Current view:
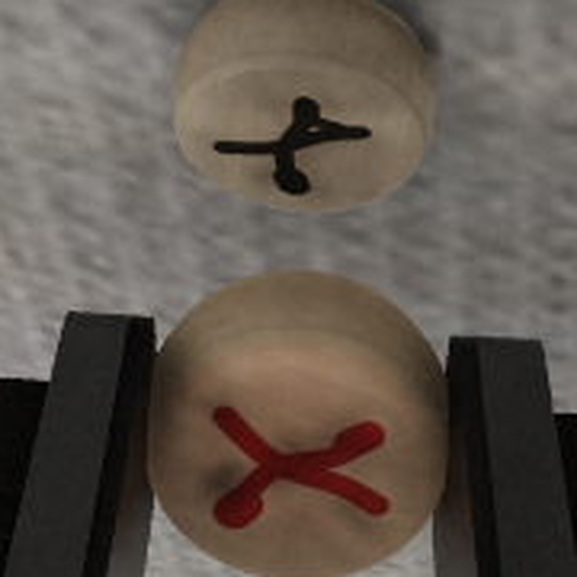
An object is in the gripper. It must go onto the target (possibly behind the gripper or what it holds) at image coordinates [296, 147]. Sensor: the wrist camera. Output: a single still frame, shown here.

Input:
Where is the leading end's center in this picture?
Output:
(298, 384)
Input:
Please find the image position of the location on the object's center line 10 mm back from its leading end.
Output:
(295, 459)
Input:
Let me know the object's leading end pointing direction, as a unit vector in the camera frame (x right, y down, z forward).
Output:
[0.07, -0.36, 0.93]
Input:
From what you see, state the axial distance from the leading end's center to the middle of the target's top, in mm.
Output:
24.3
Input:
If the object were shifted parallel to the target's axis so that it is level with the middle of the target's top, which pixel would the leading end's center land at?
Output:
(325, 151)
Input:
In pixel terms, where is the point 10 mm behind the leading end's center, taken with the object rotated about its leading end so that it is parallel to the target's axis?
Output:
(285, 497)
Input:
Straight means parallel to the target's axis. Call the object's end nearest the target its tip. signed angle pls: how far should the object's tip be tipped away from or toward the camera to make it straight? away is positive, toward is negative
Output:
-27°
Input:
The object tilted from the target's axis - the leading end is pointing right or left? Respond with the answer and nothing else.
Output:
left
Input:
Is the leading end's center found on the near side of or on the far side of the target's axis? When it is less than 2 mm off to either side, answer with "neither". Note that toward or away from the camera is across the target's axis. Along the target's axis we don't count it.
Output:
neither
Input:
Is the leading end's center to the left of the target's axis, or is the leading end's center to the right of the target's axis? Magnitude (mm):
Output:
2.8 mm right
